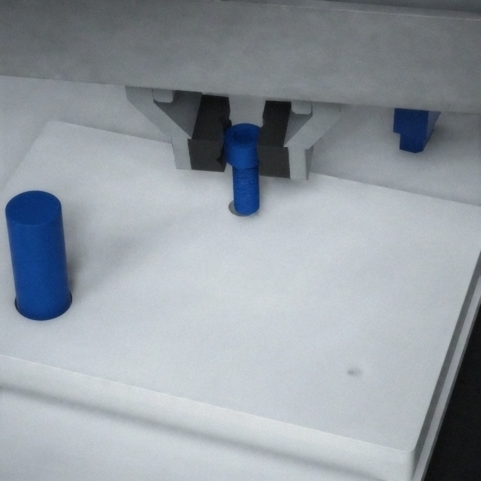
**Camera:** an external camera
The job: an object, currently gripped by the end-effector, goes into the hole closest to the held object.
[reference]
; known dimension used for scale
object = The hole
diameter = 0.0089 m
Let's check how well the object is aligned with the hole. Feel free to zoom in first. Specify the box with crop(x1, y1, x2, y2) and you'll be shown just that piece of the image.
crop(180, 110, 320, 250)
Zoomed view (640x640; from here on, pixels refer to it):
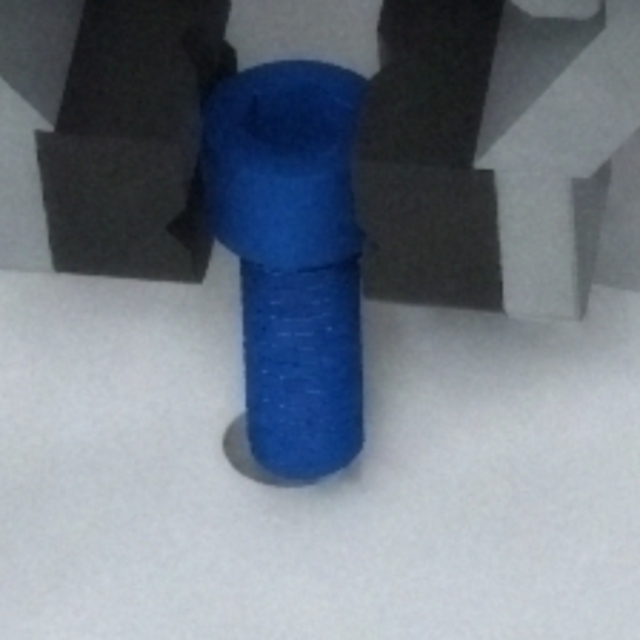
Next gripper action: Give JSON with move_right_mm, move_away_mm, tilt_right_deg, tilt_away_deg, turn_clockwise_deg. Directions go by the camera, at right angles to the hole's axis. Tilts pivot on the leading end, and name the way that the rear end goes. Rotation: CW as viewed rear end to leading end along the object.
{"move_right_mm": -1.1, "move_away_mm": 3.1, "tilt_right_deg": 1, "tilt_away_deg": 0, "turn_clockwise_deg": 0}
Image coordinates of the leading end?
[305, 440]
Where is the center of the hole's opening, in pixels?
[289, 441]
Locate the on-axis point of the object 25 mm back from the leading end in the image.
[295, 155]
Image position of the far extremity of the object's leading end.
[305, 401]
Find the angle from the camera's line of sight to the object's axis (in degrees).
49°
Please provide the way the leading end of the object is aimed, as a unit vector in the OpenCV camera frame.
[0.03, 0.74, 0.67]
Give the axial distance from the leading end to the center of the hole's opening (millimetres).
2.8 mm
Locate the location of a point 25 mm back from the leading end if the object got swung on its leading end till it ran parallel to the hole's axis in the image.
[304, 153]
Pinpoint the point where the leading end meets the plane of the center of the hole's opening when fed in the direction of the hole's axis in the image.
[305, 471]
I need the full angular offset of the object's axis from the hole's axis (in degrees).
1°
